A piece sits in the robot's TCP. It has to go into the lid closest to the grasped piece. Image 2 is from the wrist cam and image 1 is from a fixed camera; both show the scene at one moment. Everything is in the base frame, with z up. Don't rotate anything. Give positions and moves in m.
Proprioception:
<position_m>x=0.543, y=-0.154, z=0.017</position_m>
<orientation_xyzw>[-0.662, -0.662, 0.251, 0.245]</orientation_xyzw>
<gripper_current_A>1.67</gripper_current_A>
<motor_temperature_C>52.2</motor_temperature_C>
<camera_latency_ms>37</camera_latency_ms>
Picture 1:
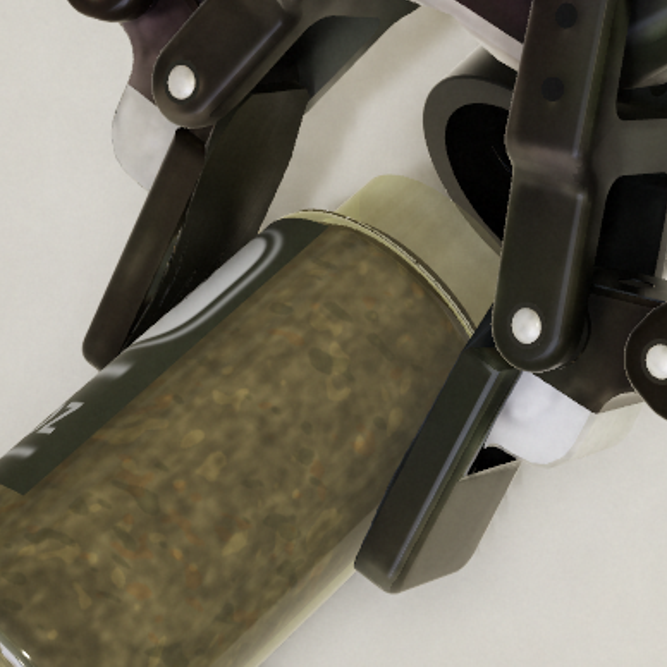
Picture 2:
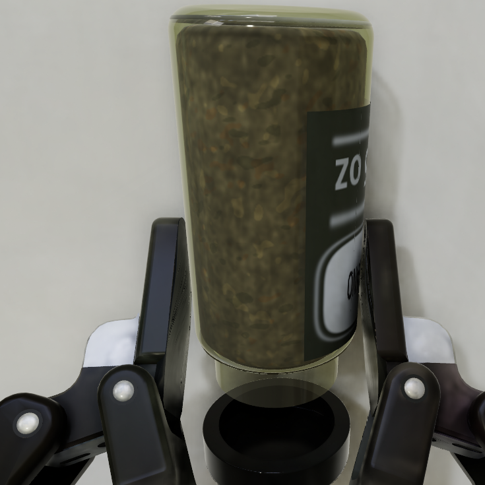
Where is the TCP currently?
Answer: x=0.543, y=-0.154, z=0.017
